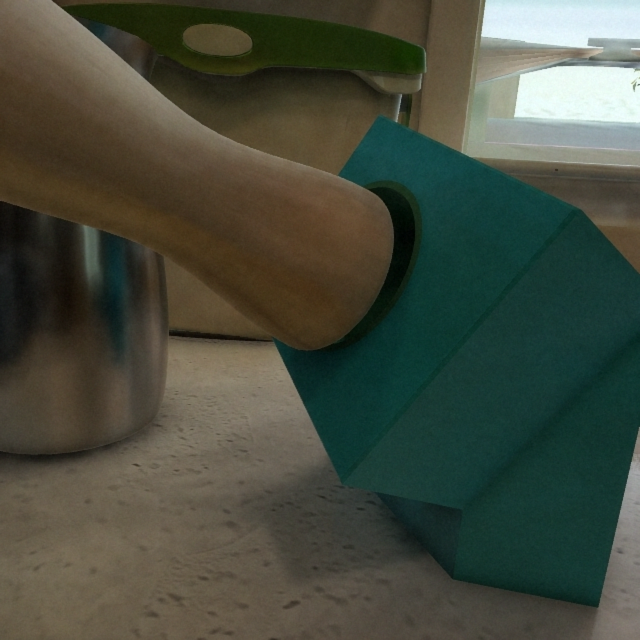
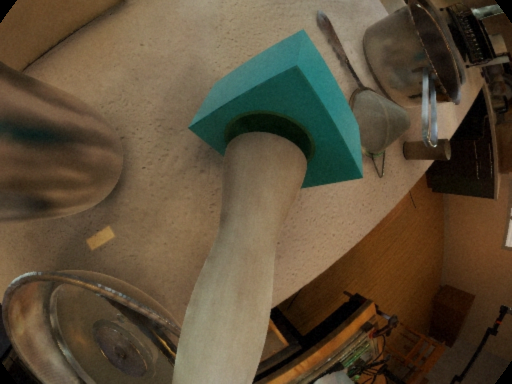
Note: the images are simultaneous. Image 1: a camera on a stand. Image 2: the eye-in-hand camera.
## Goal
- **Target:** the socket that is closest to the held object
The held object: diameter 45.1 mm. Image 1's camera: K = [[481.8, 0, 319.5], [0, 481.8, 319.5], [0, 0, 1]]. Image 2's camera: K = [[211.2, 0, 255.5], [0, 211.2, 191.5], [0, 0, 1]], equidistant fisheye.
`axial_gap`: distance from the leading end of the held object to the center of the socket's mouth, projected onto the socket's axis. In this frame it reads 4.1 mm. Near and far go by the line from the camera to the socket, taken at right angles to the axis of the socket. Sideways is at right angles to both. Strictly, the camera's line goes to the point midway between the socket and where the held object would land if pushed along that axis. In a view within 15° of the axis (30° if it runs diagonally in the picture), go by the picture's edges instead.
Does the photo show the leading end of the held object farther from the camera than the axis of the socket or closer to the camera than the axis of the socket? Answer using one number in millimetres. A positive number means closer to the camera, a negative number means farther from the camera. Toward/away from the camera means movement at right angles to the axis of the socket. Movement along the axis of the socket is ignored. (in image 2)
-4.8

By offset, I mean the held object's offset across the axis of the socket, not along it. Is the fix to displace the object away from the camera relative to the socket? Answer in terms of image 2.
No

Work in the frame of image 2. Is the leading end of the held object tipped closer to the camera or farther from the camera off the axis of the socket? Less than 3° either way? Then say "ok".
ok

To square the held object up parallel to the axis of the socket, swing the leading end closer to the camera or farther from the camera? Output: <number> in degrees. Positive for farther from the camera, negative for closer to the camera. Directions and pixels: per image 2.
+1
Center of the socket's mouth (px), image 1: (347, 263)
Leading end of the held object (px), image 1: (334, 273)
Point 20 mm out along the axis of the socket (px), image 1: (290, 231)
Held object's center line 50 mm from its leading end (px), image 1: (159, 179)
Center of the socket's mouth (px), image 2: (268, 145)
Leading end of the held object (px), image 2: (266, 156)
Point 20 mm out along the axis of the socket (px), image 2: (260, 176)
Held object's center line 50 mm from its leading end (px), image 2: (244, 245)
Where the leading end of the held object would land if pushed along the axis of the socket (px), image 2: (268, 151)
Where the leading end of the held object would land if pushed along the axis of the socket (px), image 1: (345, 279)

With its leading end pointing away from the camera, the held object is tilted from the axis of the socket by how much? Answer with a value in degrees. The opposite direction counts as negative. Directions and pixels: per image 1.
0
